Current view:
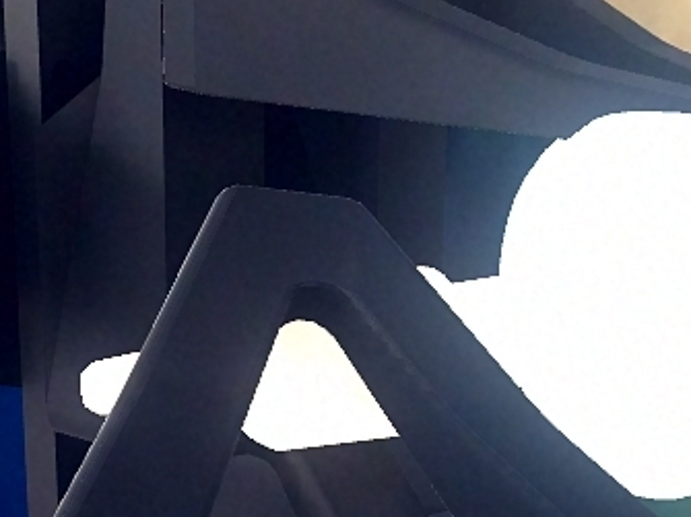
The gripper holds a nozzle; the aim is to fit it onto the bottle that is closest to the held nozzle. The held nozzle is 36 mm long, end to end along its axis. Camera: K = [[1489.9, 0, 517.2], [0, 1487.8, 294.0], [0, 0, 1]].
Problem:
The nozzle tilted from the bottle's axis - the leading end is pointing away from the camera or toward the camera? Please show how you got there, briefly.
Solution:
Leading end at (431, 348)
30 mm back along its center line: (149, 382)
If it were straight, that would be at (161, 400)
The difference has a component of 10.0 px away from the camera
At about 4.3 px/mm, that's 10.0 / 4.3 = 2.3 mm
Its tail end leans asin(2.3 / 30) = 4° that way, so its leading end points toward the camera
=> Toward
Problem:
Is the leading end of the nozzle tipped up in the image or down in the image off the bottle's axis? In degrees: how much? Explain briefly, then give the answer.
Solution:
Leading end at (431, 348)
30 mm back along its center line: (149, 382)
If it were straight, that would be at (161, 400)
The difference has a component of 20.1 px up in the image
At about 10.81 px/mm, that's 20.1 / 10.81 = 1.9 mm
Its tail end leans asin(1.9 / 30) = 4° that way, so its leading end points down in the image
=> 4° down
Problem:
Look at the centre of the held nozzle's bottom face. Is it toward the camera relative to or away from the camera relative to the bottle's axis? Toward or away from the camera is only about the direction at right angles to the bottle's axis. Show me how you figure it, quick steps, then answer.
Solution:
Leading end at (431, 348), bottle at (445, 344)
Gap along the axis ≈ 3.5 mm
Pushed straight on, it lands at (458, 343)
Its miss has a component of 12.9 px toward the camera
Scale that way ≈ 5.28 px/mm
Offset = 12.9 / 5.28 = 2.4 mm
=> Toward
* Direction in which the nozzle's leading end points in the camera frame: [0.84, -0.09, 0.53]
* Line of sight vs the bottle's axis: 56°
